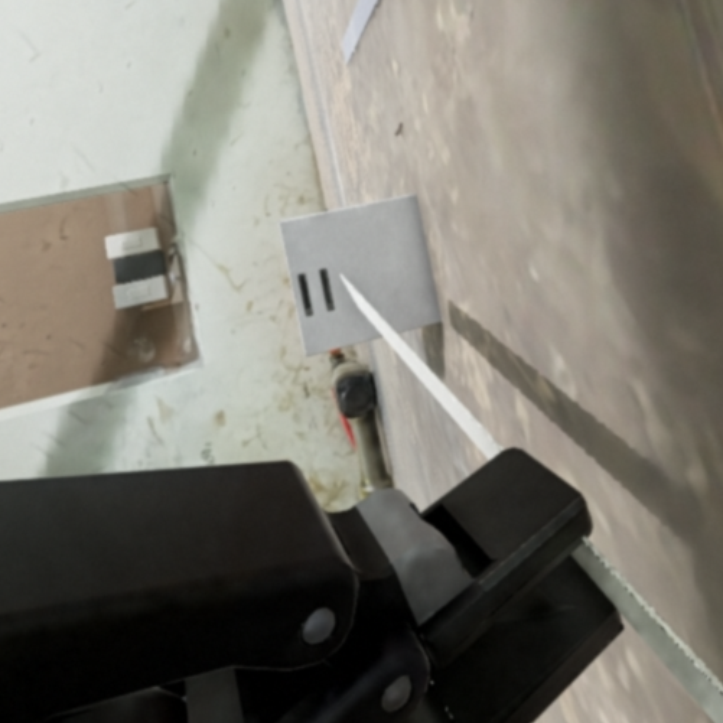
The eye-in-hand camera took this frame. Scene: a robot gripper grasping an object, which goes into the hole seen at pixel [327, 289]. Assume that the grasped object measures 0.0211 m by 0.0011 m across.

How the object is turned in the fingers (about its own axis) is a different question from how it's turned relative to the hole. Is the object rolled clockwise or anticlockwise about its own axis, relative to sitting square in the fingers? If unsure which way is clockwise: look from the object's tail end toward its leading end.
Anticlockwise
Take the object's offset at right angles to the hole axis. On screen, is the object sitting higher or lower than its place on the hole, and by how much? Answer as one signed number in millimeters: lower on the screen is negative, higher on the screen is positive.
+4 mm
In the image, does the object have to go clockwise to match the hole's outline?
Yes.
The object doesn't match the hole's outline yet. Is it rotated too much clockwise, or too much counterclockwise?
It's rotated too much counterclockwise.
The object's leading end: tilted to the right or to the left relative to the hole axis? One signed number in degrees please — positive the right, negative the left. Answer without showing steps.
-7
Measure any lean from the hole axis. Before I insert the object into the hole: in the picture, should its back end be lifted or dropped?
Lifted
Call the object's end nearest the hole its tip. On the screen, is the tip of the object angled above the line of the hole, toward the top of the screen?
Yes
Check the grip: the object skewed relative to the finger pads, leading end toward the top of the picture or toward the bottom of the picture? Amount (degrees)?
0°
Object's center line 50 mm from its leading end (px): [380, 325]
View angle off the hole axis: 10°
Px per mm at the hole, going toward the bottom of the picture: 1.8
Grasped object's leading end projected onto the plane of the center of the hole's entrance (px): [342, 283]
